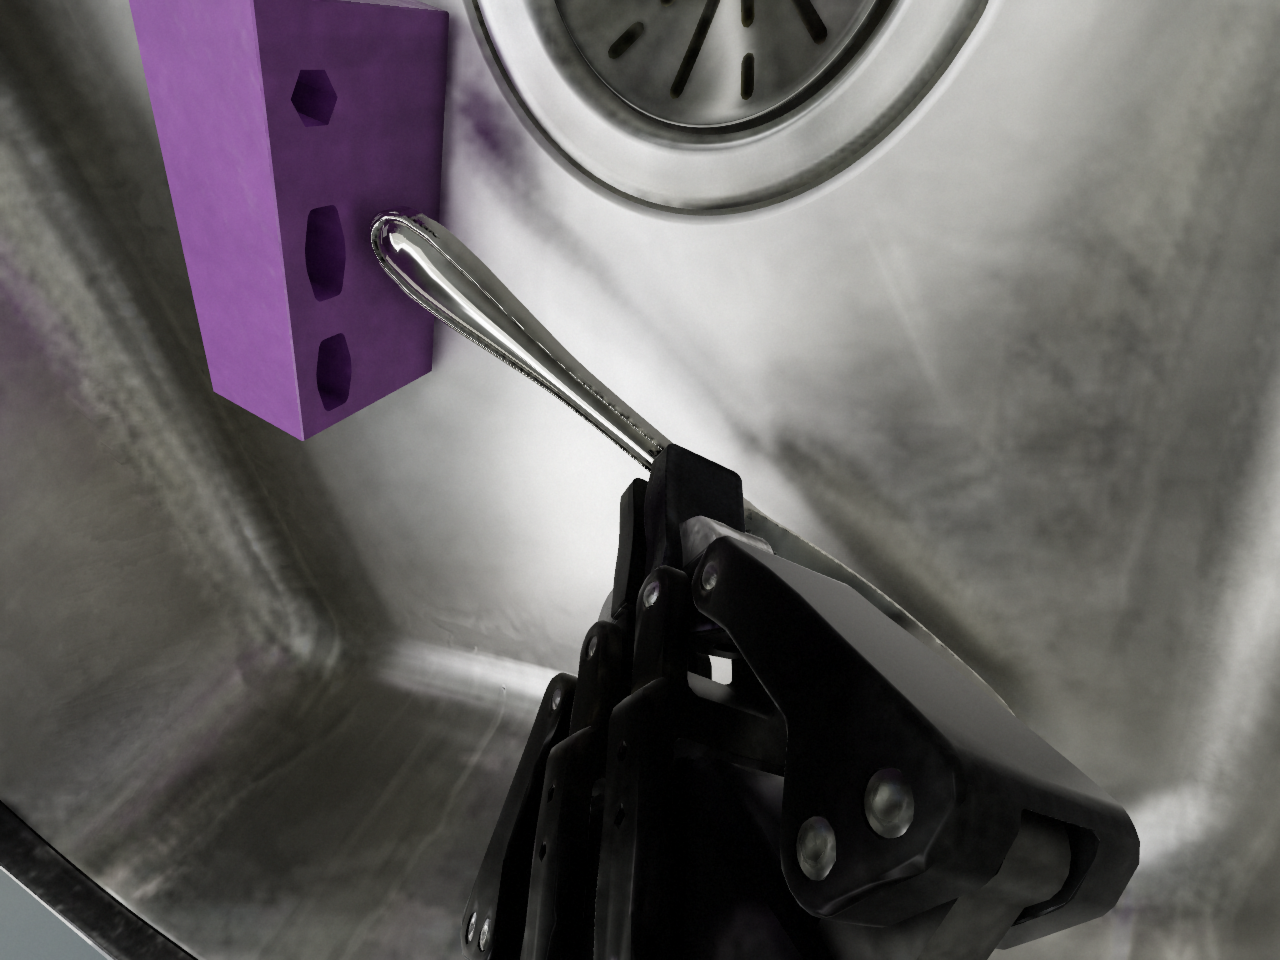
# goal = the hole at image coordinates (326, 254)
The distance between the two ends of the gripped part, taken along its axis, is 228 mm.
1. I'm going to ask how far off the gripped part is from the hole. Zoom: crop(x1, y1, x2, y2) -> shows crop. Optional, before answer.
crop(190, 20, 620, 450)
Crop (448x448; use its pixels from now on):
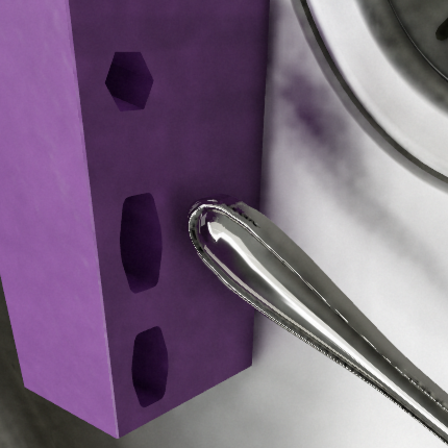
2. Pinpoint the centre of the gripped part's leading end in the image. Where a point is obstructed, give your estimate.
(194, 209)
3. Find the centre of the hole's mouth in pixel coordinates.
(141, 244)
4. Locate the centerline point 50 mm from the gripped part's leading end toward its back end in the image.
(358, 346)
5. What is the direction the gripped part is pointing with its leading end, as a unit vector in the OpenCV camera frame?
[-0.77, -0.63, -0.07]
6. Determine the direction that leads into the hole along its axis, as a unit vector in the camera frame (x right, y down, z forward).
[-0.87, -0.45, 0.19]
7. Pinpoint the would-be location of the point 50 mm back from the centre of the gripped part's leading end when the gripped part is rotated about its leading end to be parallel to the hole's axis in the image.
(372, 292)
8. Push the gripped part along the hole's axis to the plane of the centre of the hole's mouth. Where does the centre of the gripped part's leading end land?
(183, 205)
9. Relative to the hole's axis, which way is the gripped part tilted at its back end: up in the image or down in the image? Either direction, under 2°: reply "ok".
down
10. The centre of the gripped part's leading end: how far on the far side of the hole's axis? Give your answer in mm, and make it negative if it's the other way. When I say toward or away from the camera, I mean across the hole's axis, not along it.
8
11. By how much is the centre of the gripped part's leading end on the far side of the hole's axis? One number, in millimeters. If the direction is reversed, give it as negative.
8
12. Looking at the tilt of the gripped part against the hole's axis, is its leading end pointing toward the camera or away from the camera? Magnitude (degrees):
toward, 13.3°
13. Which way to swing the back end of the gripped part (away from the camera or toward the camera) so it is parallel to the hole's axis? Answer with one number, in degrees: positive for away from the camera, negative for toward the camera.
-13.3
